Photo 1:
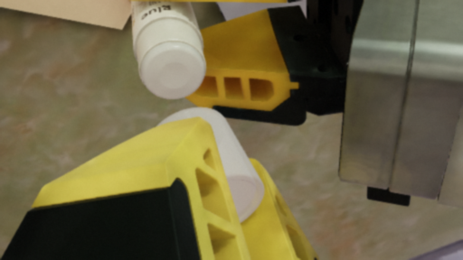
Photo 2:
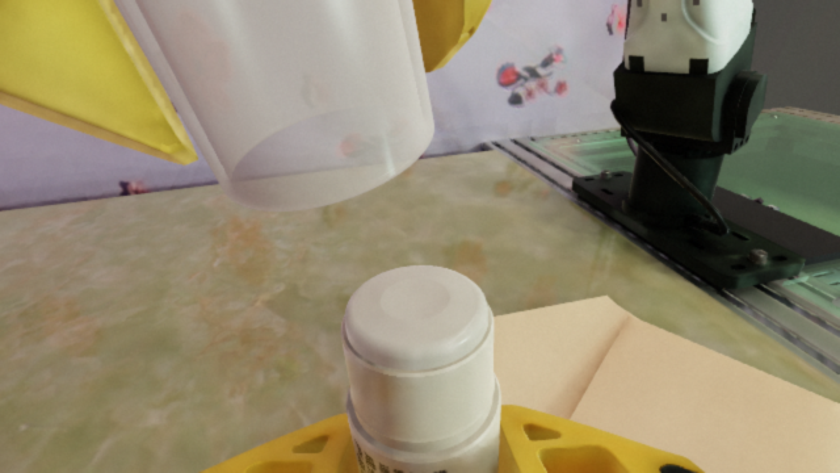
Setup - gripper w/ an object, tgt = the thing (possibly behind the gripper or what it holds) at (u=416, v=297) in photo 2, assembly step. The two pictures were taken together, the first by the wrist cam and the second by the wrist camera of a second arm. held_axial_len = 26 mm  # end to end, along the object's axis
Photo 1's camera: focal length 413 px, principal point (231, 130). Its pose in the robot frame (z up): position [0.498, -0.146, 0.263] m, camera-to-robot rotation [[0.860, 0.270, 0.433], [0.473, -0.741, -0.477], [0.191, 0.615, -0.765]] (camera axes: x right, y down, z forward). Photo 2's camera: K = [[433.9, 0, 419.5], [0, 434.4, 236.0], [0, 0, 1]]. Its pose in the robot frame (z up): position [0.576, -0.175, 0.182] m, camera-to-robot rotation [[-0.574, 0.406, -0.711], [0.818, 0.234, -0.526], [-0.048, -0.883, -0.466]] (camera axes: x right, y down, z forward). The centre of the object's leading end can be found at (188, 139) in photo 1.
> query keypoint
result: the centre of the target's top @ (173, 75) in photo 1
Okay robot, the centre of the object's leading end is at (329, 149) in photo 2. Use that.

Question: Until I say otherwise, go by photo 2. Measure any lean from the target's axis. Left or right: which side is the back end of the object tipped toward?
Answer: Left
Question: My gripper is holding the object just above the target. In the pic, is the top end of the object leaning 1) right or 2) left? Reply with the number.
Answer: 2
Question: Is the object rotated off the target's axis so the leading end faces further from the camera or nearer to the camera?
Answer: Further
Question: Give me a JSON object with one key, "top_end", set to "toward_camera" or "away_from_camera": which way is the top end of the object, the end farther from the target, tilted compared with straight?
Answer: {"top_end": "toward_camera"}
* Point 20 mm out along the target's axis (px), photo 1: (179, 111)
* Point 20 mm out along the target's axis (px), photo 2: (407, 162)
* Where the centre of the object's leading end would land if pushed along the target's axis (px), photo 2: (352, 302)
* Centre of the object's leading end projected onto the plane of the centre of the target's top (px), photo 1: (180, 97)
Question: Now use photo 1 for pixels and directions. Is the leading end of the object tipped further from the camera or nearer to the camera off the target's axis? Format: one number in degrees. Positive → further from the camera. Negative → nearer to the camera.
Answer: -8.1
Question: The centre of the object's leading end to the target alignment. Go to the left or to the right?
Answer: Left
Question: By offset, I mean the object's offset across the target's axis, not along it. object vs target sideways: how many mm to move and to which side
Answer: 1.1 mm, left
